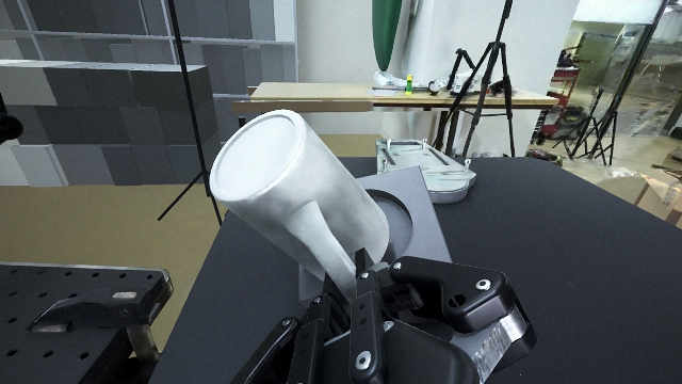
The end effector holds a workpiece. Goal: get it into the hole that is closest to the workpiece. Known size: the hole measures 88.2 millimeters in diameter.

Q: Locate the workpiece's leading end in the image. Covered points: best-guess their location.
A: [345, 238]
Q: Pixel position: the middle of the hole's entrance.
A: [365, 226]
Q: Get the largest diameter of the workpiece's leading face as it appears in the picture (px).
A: 93 px
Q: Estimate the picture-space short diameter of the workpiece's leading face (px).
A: 77 px
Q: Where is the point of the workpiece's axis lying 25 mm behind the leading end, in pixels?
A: [332, 226]
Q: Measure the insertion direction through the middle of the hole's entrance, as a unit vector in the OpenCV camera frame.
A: [0.21, 0.57, 0.79]
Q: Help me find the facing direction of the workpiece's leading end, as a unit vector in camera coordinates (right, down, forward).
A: [0.44, 0.52, 0.73]
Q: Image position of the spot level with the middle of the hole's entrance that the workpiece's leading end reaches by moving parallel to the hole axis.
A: [347, 243]
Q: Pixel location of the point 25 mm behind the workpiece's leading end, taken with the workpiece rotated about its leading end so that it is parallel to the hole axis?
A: [339, 224]
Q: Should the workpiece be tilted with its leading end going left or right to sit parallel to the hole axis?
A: left
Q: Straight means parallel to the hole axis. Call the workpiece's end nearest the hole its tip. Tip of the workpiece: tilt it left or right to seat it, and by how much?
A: Left by 13°
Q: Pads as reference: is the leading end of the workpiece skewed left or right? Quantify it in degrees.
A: 0°
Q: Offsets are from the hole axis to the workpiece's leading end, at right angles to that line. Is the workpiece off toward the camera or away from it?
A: toward
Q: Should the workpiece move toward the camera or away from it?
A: away
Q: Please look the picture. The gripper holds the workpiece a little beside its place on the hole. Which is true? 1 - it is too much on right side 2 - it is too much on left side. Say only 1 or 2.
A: 2
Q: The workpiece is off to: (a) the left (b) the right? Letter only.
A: a
